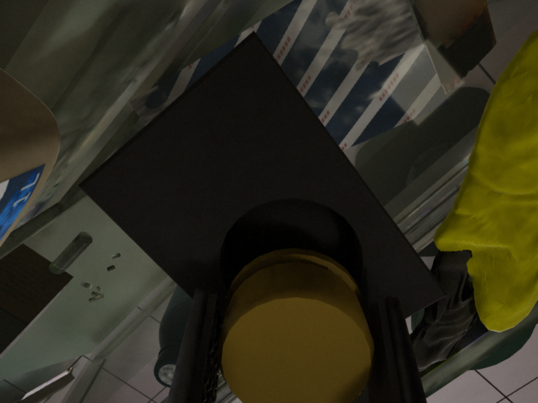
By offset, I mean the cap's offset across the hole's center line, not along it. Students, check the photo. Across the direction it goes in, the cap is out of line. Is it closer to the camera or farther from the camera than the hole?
Farther
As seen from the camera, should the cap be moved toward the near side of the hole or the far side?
near
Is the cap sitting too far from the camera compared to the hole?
Yes
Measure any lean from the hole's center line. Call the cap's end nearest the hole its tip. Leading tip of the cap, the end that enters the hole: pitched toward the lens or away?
Away
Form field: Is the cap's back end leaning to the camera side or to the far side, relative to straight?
The back end leans 5° to the camera side.
